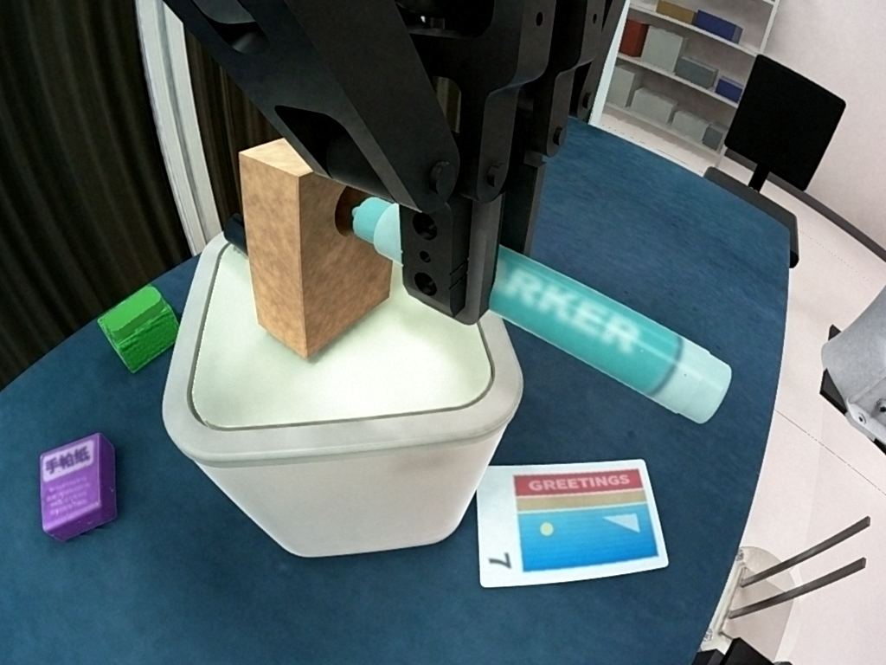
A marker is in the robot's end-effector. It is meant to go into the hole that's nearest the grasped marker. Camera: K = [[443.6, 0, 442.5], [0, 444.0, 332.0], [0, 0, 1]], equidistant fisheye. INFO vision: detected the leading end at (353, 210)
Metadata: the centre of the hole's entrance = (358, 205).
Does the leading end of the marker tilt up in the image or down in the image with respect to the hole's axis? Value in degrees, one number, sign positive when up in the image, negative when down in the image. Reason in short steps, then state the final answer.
Leading end at (353, 210)
50 mm back along its center line: (488, 274)
If it were straight, that would be at (490, 276)
The difference has a component of 0.8 px up in the image
At about 3.69 px/mm, that's 0.8 / 3.69 = 0.2 mm
Its back end leans asin(0.2 / 50) = 0° that way
Final answer: 0

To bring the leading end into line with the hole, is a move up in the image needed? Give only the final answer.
Yes

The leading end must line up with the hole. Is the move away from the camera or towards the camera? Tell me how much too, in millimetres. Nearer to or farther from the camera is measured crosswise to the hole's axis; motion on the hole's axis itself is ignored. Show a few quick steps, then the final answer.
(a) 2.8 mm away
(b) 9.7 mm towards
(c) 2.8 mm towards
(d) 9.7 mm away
Leading end at (353, 210), hole at (358, 205)
Gap along the axis ≈ 1.3 mm
Pushed straight in, it lands at (350, 209)
Its miss has a component of 5.1 px towards the camera
Scale that way ≈ 1.8 px/mm
Offset = 5.1 / 1.8 = 2.8 mm
Final answer: a

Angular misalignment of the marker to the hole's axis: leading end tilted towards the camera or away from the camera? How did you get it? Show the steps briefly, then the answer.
Leading end at (353, 210)
50 mm back along its center line: (488, 274)
If it were straight, that would be at (490, 276)
The difference has a component of 2.6 px towards the camera
At about 1.06 px/mm, that's 2.6 / 1.06 = 2.5 mm
Its back end leans asin(2.5 / 50) = 3° that way, so its leading end points away from the camera
Final answer: Away
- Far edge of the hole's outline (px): (375, 213)
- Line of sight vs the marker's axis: 51°
